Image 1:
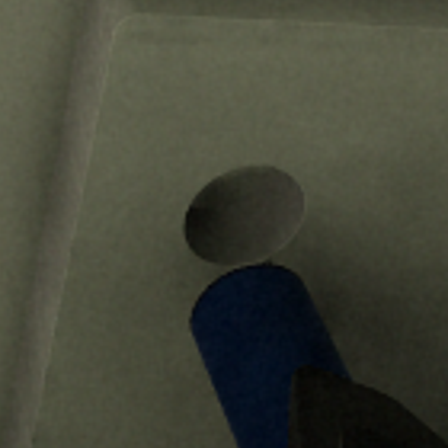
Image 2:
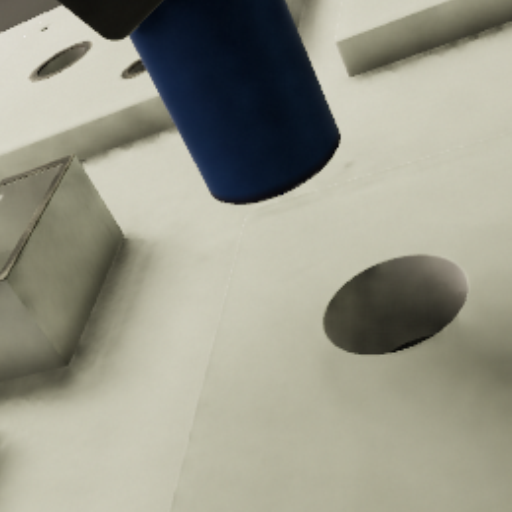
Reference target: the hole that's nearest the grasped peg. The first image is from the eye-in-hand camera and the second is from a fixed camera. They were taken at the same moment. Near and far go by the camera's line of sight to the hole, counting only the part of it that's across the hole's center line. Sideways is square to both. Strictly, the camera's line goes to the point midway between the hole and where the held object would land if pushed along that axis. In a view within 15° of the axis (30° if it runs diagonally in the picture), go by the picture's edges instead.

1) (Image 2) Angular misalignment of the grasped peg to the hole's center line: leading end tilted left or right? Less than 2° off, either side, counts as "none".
none
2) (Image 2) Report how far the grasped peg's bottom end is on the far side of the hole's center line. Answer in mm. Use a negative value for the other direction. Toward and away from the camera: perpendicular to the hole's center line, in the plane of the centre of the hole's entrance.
+4
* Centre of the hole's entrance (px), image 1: [245, 218]
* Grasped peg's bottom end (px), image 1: [248, 309]
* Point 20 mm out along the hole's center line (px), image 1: [288, 312]
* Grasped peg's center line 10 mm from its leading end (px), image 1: [272, 361]
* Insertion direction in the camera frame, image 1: [-0.24, -0.66, 0.71]
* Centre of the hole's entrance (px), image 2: [393, 302]
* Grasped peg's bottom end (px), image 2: [274, 164]
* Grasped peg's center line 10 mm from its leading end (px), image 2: [239, 87]
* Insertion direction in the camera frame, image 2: [0.45, 0.74, 0.50]
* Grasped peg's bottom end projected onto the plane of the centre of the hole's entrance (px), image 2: [342, 304]
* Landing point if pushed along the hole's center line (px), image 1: [204, 207]
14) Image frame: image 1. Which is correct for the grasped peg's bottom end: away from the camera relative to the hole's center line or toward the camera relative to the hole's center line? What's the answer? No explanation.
Toward
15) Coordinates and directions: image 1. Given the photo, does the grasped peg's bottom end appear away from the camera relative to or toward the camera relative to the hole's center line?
Toward
